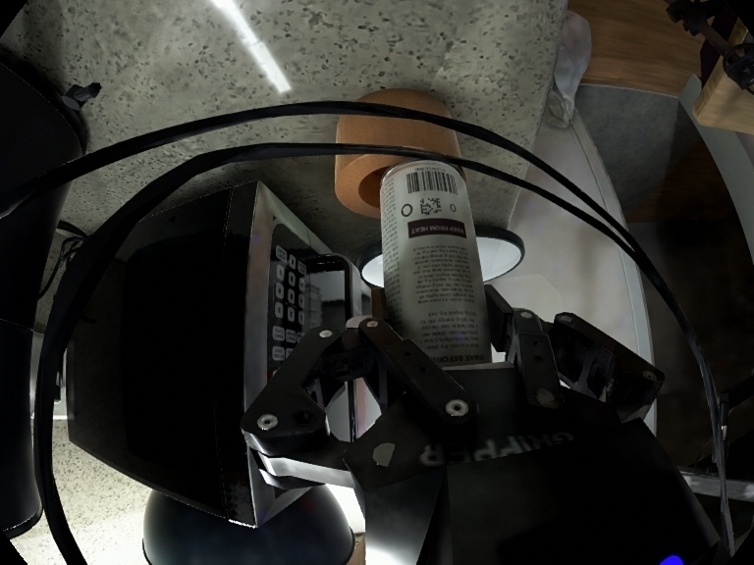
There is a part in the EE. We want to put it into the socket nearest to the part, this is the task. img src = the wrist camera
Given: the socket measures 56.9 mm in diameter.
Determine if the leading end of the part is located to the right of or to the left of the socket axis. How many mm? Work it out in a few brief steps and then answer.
Leading end at x=421, y=182, socket at x=401, y=189
Gap along the axis ≈ 2.4 mm
Pushed straight in, it lands at x=421, y=179
Its miss has a component of 21.5 px to the right
Scale that way ≈ 1.53 px/mm
Offset = 21.5 / 1.53 = 14.1 mm
So: 14.1 mm right
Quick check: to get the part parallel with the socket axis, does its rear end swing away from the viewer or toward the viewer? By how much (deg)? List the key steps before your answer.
If it were straight, the part would be seen about 56° from end-on
It's seen about 53° from end-on
Its rear end leans 56 - 53 = 3° toward the viewer, so its leading end points away from the viewer
So: 3° away
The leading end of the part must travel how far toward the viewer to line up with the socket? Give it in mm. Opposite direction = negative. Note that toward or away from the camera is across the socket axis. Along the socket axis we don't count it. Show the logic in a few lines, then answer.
Leading end at x=421, y=182, socket at x=401, y=189
Gap along the axis ≈ 2.4 mm
Pushed straight in, it lands at x=421, y=179
Its miss has a component of 8.2 px toward the viewer
Scale that way ≈ 0.84 px/mm
Offset = 8.2 / 0.84 = 9.8 mm
So: -9.8
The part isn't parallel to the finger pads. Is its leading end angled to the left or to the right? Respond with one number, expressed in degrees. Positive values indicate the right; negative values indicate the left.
1
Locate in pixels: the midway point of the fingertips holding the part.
x=431, y=300
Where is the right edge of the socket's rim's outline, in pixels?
x=443, y=185
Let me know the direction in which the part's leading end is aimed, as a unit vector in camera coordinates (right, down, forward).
[-0.03, -0.94, 0.33]
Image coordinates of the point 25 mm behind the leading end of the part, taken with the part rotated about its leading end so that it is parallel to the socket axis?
x=426, y=216
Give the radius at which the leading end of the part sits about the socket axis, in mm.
17.1
